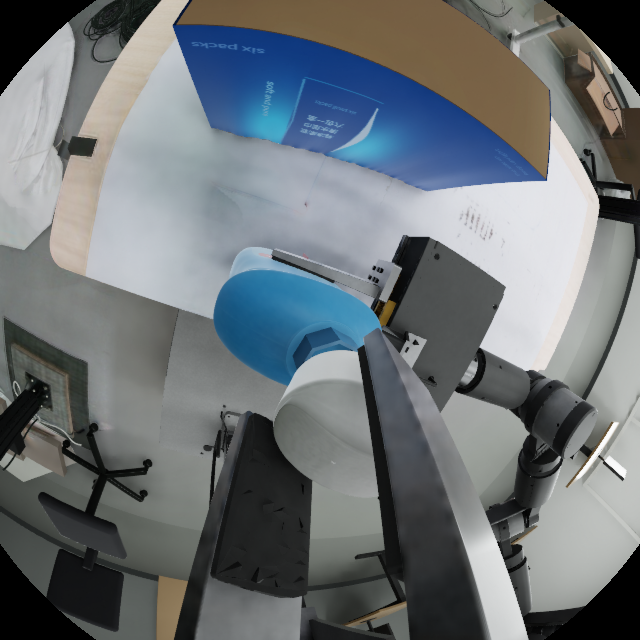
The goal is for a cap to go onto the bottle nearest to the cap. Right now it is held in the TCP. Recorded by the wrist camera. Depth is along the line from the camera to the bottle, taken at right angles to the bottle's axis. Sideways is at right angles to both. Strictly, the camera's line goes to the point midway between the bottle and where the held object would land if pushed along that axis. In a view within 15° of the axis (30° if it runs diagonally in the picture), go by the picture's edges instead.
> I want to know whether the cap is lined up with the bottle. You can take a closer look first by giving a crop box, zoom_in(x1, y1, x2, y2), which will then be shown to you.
zoom_in(240, 280, 480, 520)
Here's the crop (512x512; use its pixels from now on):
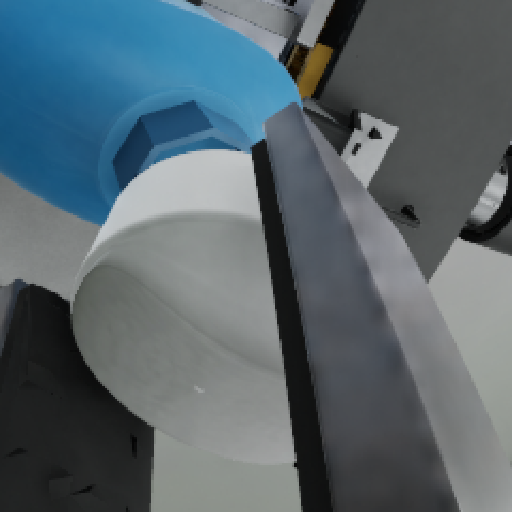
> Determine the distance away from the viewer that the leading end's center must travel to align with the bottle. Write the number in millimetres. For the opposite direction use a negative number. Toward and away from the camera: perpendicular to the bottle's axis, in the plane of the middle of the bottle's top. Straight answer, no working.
5.8
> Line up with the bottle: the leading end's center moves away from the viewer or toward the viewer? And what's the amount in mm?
away, 5.8 mm
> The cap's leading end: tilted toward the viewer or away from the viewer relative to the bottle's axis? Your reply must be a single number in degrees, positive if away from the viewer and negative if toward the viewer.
10.5
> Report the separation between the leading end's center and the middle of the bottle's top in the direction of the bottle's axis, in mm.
22.3 mm
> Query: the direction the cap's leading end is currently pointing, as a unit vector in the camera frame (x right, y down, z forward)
[0.15, -0.32, 0.93]
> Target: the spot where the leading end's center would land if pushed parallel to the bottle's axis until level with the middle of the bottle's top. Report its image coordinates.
(179, 176)
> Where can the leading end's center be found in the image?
(219, 254)
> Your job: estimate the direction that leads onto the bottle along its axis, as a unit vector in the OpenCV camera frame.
[-0.23, -0.34, 0.91]
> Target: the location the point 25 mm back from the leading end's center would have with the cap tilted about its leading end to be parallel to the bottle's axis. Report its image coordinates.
(291, 391)
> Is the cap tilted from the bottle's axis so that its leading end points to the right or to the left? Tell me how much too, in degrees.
right, 19.3°
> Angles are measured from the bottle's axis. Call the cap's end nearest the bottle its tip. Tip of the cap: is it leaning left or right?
Right.
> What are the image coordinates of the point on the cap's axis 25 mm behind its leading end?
(199, 395)
